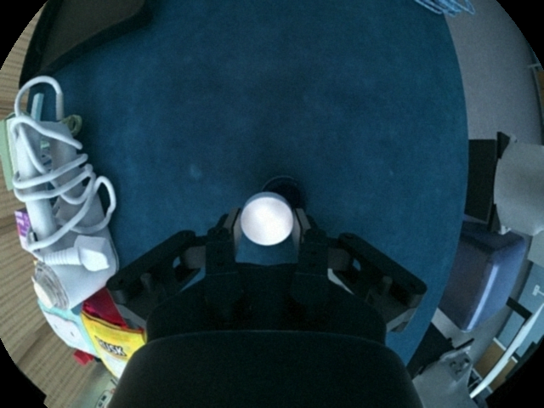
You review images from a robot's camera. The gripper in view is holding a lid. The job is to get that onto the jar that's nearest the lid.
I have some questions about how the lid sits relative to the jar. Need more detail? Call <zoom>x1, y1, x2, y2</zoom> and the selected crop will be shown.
<zoom>180, 130, 330, 280</zoom>
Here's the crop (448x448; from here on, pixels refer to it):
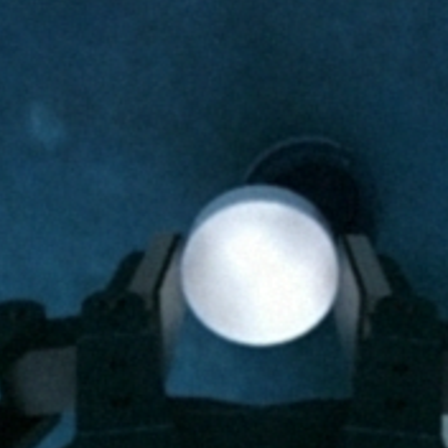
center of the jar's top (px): [314, 222]
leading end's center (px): [260, 257]
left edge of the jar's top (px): [246, 222]
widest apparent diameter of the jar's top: 135 px
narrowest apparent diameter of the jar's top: 128 px
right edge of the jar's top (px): [381, 221]
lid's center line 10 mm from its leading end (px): [260, 273]
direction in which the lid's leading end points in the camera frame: [-0.01, -0.33, 0.94]
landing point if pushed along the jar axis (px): [260, 254]
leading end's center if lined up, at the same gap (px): [315, 224]

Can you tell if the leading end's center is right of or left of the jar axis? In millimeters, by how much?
14.5 mm left

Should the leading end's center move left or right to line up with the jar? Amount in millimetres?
14.5 mm right

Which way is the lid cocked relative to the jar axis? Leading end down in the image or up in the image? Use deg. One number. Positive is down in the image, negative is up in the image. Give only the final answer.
-7.1

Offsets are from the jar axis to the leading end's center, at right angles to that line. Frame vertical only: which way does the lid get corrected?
Toward the top

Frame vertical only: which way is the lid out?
Toward the bottom
